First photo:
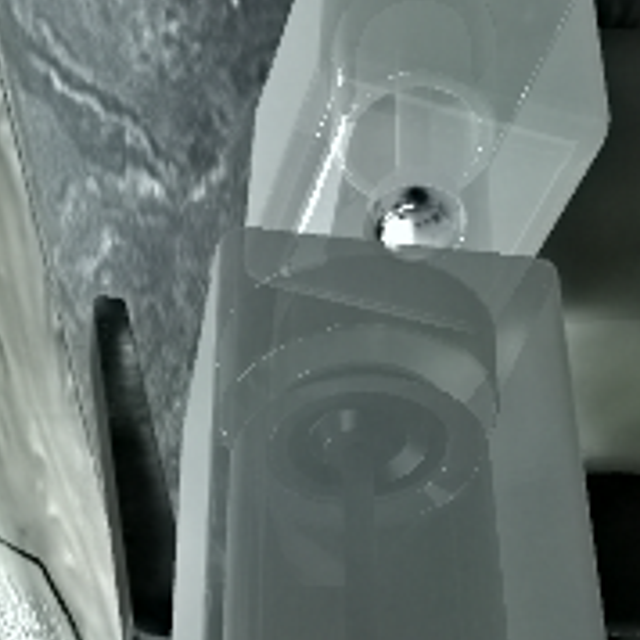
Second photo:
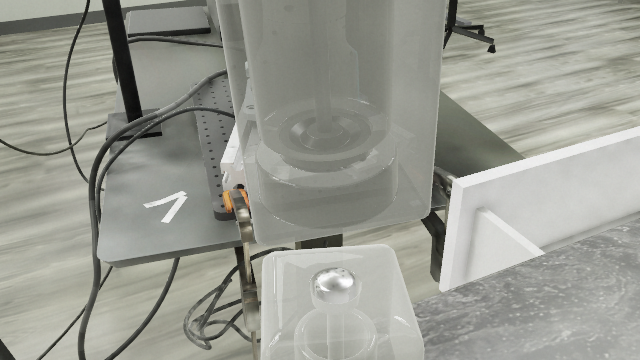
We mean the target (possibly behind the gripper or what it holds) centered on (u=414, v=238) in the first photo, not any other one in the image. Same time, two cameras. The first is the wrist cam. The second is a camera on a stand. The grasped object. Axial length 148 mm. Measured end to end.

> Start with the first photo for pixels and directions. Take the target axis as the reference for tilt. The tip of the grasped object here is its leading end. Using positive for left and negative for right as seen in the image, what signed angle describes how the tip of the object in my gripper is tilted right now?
2°
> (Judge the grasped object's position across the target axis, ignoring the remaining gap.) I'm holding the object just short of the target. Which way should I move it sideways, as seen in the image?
Right.
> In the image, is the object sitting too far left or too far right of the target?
Left
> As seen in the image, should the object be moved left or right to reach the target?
Right
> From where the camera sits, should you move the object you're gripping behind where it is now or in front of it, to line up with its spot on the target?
Behind
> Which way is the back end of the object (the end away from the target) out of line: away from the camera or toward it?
Away from the camera
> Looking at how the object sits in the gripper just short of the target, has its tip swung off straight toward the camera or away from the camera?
Its tip has swung 3° toward the camera.
